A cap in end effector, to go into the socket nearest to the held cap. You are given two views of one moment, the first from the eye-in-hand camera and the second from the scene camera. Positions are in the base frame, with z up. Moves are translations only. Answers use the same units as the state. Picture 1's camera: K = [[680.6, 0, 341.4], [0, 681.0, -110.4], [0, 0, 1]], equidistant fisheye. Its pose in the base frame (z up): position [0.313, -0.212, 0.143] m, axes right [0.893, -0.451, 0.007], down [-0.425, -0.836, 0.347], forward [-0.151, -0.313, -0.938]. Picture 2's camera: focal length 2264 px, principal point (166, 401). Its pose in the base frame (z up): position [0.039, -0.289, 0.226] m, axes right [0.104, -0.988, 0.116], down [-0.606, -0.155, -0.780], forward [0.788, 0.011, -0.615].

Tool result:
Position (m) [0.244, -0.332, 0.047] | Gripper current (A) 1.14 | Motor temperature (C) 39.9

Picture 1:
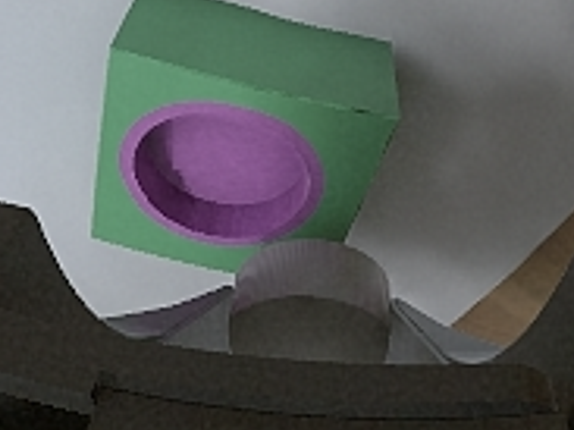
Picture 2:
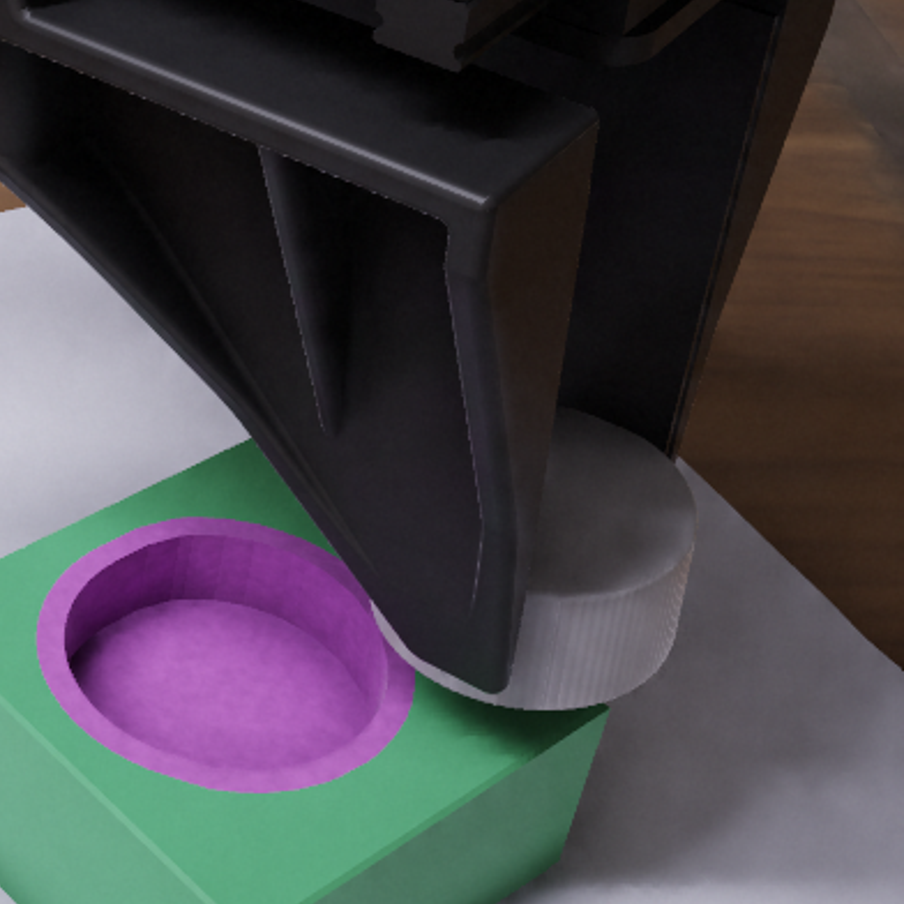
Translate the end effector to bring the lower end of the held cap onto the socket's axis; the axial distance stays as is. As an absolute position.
[0.238, -0.297, 0.047]
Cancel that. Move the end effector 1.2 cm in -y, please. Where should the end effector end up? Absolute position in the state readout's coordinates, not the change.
[0.244, -0.344, 0.047]
